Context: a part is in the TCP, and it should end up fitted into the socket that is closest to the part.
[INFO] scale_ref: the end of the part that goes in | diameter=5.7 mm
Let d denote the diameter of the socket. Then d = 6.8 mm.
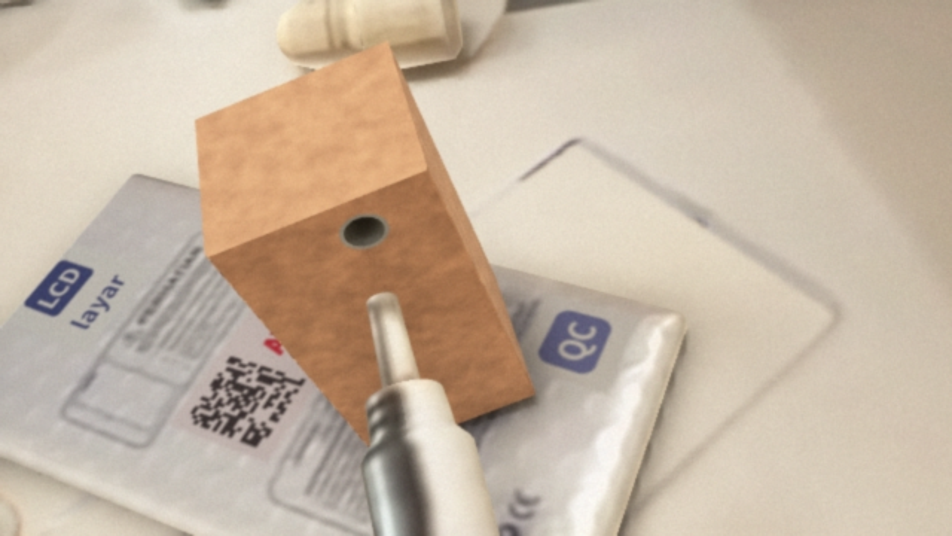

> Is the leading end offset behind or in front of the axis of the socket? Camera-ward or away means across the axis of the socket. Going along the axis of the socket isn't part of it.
behind
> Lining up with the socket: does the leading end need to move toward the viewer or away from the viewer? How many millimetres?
toward, 4.4 mm
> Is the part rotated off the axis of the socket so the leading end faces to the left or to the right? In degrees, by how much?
0°
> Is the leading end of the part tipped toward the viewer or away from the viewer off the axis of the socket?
toward
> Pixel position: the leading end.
[381, 300]
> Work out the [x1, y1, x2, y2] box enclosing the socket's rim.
[343, 216, 384, 246]
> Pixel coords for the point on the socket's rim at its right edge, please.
[384, 227]
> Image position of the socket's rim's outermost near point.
[360, 217]
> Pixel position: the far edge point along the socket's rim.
[367, 245]
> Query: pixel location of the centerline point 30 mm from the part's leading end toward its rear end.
[423, 479]
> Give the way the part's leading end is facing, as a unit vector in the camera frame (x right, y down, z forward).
[-0.25, -0.84, 0.49]
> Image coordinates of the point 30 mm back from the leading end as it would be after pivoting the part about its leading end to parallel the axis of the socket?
[420, 463]
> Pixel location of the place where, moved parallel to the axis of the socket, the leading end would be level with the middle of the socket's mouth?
[369, 249]
